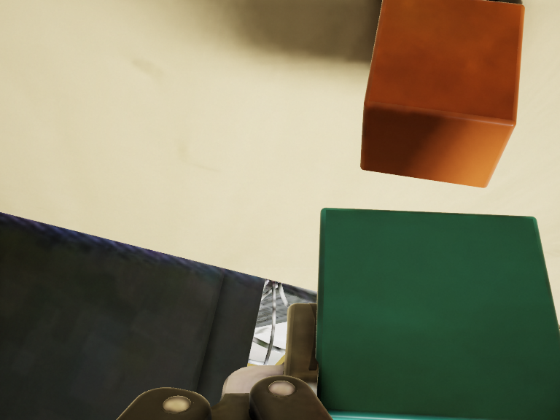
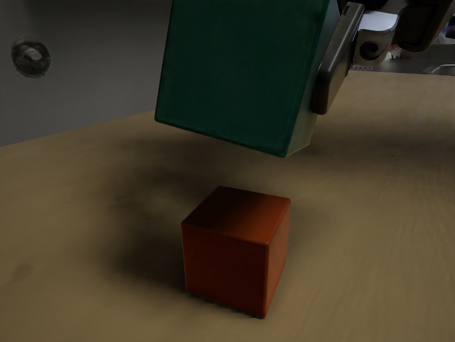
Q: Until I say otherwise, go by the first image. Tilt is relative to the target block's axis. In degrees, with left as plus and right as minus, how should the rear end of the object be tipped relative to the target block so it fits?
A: +9°
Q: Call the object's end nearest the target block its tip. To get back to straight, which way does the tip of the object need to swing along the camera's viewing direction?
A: Toward the camera
